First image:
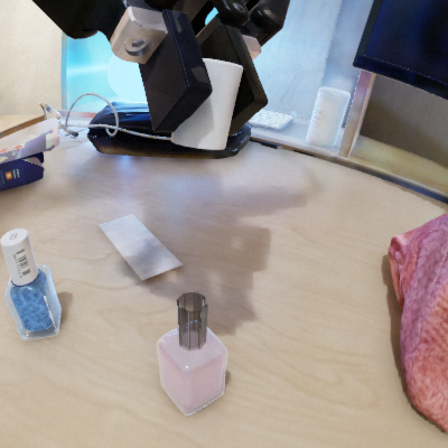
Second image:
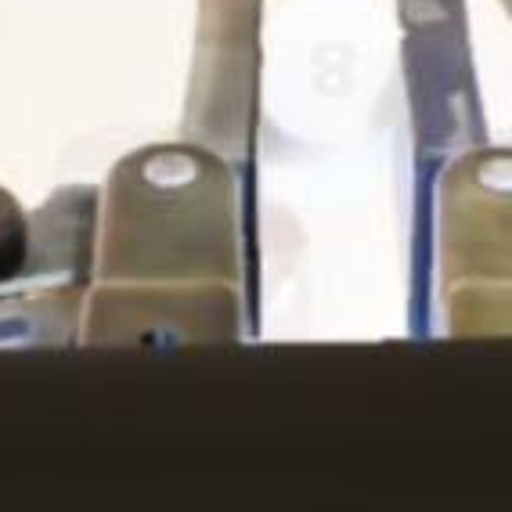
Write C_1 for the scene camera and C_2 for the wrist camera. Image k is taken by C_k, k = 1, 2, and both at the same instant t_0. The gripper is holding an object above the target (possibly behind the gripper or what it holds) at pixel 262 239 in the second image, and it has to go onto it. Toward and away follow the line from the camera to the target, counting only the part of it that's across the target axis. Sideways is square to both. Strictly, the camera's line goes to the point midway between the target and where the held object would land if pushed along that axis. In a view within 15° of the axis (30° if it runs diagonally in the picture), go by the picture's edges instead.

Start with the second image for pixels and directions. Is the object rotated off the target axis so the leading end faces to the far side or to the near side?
Far side

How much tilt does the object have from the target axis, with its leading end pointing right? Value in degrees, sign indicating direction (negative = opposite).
6

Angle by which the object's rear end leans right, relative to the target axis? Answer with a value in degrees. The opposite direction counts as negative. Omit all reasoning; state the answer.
-6

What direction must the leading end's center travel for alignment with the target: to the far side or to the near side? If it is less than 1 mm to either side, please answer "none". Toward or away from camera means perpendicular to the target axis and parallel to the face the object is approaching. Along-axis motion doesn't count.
Far side
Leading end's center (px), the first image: (198, 143)
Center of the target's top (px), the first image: (192, 302)
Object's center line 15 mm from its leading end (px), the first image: (207, 99)
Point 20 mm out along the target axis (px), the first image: (193, 263)
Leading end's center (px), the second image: (326, 135)
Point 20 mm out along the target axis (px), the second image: (282, 204)
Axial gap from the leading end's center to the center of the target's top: 65 mm
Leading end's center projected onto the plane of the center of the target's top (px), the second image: (252, 265)
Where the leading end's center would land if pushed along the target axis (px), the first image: (189, 295)

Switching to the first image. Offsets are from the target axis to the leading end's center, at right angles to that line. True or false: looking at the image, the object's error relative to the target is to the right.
False
